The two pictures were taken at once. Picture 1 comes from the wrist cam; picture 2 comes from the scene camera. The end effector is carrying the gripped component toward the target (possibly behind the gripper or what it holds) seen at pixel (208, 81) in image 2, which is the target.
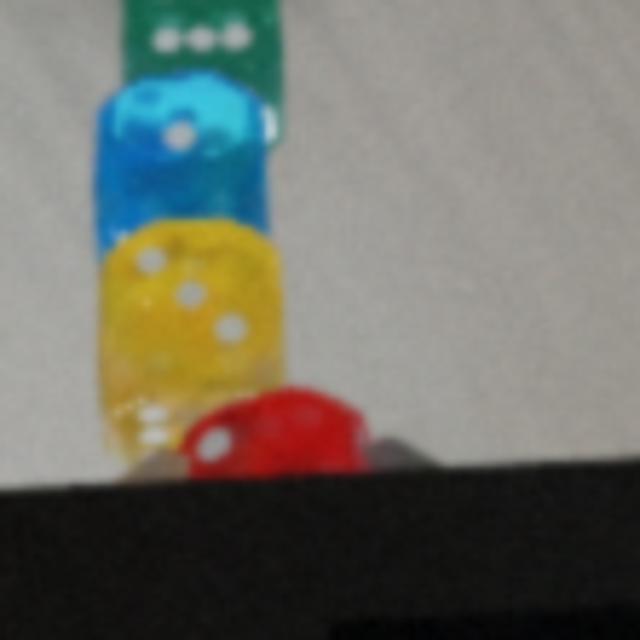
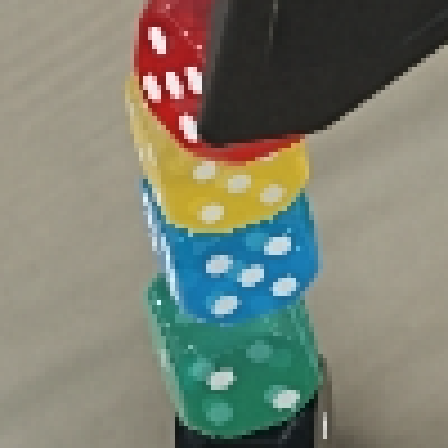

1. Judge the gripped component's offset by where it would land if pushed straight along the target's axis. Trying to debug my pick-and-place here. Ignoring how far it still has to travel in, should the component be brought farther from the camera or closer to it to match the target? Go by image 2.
Farther
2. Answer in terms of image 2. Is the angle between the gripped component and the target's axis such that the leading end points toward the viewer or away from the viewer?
Toward
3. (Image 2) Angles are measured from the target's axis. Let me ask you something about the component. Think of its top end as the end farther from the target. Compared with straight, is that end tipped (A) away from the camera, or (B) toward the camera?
A
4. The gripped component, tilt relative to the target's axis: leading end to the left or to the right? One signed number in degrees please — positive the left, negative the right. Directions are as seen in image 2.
12
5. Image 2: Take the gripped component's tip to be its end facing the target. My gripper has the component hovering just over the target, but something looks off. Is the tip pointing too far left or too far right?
Too far left.
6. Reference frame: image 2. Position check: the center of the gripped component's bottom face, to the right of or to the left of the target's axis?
Right
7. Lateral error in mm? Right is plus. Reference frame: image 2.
1 mm
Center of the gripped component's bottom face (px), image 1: [282, 453]
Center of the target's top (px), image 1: [194, 434]
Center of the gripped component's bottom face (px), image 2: [230, 113]
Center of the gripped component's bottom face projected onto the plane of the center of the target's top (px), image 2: [232, 128]
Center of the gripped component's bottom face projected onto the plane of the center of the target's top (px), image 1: [280, 426]
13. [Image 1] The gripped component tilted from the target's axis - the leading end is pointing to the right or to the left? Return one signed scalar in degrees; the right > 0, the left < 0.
1
